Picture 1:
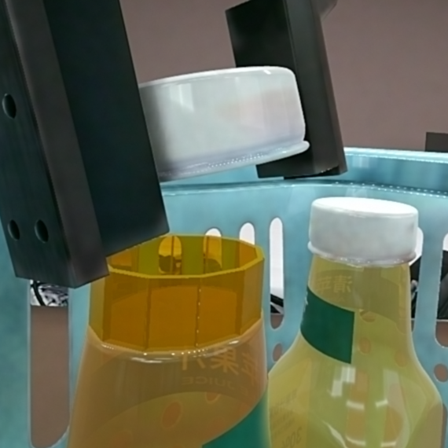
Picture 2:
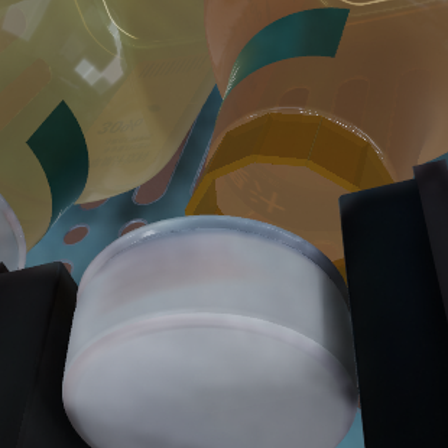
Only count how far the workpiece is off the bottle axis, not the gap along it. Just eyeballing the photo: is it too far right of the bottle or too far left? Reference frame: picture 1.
It's too far right.

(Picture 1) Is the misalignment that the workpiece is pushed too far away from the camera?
Yes

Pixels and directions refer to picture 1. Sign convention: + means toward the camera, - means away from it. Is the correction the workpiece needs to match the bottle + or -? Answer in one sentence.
The correction is +.

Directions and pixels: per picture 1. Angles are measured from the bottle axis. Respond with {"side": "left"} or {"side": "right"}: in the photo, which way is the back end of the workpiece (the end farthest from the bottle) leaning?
{"side": "left"}

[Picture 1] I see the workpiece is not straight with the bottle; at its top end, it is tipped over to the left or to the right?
It is tipped to the left.

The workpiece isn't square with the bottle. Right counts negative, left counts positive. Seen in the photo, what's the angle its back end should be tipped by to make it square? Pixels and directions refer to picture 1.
-15°
